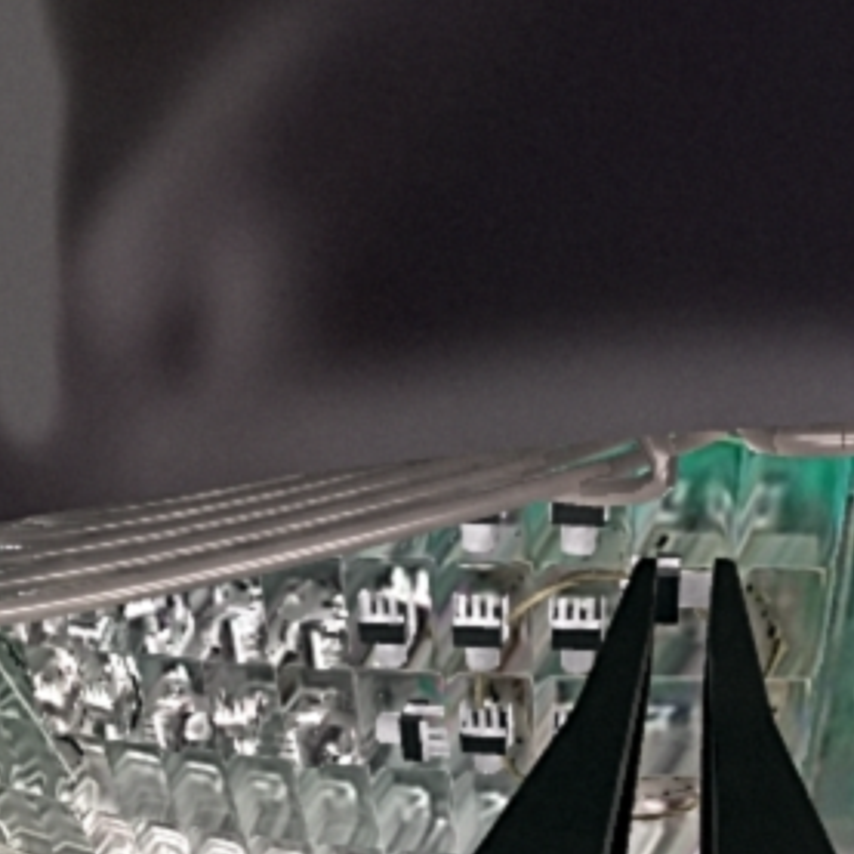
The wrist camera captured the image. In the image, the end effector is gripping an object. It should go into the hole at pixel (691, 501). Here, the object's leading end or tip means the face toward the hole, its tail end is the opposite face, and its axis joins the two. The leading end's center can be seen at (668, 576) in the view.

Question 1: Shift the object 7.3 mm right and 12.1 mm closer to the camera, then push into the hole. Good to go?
No. Swing the object's tail end 6.5° right and 3.8° closer to the camera, pivoting on its leading end. Then make that move, and guide it straight in.
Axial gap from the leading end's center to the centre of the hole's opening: 3.9 mm
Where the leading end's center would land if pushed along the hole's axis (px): (667, 569)
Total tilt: 7.5°
